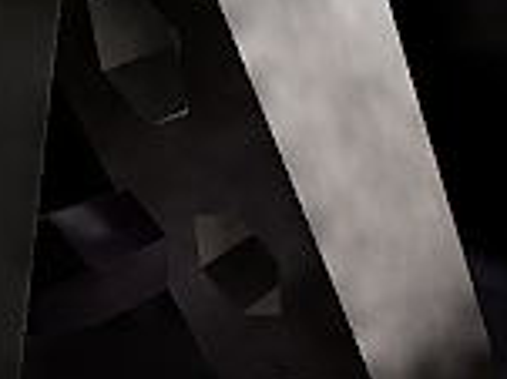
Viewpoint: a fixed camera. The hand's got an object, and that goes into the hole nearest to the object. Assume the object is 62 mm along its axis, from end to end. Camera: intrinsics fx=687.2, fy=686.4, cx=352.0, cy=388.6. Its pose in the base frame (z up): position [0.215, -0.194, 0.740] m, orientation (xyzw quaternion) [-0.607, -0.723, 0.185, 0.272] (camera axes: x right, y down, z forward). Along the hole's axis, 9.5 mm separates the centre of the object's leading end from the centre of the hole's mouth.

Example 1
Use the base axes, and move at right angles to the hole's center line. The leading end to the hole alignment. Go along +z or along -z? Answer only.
-z
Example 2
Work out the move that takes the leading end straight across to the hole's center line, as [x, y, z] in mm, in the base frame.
[3.0, 5.3, -5.2]
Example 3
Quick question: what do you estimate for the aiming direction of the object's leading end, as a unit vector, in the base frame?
[-0.86, 0.50, -0.14]
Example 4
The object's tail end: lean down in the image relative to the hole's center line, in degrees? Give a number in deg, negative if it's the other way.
-5
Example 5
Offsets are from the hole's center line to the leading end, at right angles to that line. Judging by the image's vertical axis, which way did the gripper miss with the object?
Up
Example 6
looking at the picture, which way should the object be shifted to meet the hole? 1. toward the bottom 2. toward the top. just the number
1
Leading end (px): (131, 242)
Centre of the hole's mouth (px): (237, 265)
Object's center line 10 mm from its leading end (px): (47, 279)
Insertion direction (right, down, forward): [0.59, -0.58, 0.57]
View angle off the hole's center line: 56 degrees
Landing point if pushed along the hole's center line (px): (197, 202)
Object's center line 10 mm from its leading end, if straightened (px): (49, 290)
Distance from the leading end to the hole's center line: 8 mm
